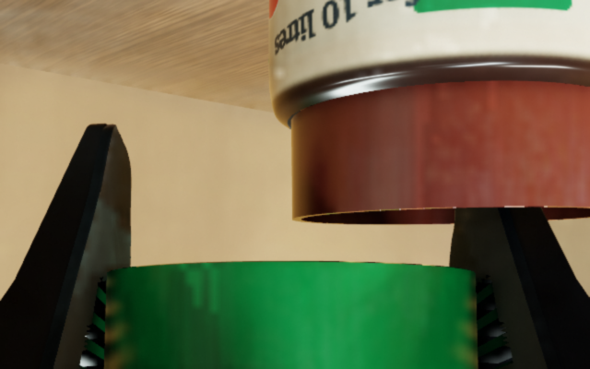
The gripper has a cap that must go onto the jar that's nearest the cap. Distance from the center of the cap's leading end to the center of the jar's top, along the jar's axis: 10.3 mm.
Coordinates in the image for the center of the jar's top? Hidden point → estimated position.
[451, 217]
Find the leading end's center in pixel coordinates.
[291, 275]
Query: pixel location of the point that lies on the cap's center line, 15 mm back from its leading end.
[291, 357]
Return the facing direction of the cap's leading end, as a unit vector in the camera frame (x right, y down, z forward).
[0.00, -0.98, 0.19]
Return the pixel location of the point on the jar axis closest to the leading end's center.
[453, 273]
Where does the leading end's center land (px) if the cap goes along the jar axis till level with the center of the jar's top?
[290, 220]
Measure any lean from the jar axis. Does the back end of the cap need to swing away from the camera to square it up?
Yes
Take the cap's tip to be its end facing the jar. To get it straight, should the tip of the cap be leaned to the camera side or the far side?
Lean it 5° to the camera side.
